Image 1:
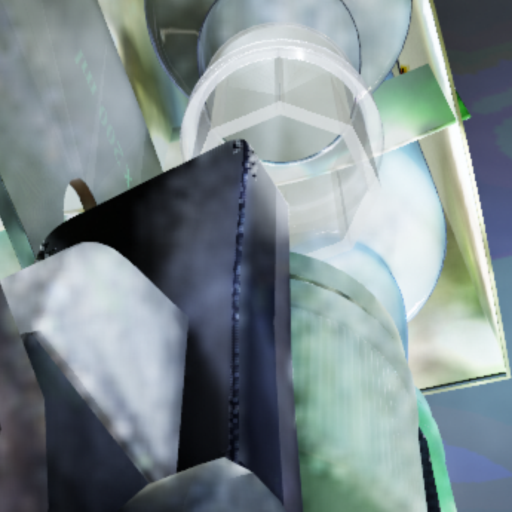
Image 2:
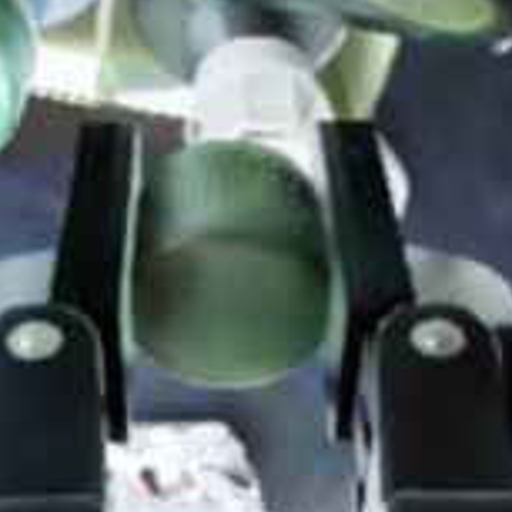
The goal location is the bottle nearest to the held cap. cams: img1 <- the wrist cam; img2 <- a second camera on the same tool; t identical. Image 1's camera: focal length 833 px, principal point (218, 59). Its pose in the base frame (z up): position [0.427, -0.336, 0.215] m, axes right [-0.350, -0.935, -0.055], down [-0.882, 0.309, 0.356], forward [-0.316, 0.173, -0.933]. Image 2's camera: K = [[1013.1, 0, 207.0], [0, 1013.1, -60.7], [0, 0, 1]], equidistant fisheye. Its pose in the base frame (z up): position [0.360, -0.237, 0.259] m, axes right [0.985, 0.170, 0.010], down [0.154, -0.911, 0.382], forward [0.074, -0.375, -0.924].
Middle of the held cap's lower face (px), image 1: (264, 360)
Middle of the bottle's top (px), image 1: (282, 190)
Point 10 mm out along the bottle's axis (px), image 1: (284, 243)
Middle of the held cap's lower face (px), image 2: (227, 219)
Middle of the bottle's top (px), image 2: (263, 177)
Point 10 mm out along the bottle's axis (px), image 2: (268, 218)
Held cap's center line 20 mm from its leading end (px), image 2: (230, 315)
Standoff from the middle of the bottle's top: 17.0 mm
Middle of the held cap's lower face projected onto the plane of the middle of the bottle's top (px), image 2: (224, 147)
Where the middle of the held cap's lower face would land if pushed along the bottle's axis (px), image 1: (265, 253)
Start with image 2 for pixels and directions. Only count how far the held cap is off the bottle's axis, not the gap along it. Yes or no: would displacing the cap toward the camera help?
No
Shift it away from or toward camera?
Away
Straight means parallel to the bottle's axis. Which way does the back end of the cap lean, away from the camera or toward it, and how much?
Toward the camera, 4 degrees.
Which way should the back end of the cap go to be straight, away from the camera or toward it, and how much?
Away from the camera, 4 degrees.
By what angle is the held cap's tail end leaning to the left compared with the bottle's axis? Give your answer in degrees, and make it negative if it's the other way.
0
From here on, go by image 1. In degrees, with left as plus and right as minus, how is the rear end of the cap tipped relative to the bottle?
+3°
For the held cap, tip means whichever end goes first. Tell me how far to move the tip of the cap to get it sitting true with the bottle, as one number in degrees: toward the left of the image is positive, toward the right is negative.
3°
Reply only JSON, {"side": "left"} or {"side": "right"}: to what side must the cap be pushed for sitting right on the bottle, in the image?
{"side": "right"}
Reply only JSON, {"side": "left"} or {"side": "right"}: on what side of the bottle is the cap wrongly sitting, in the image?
{"side": "left"}
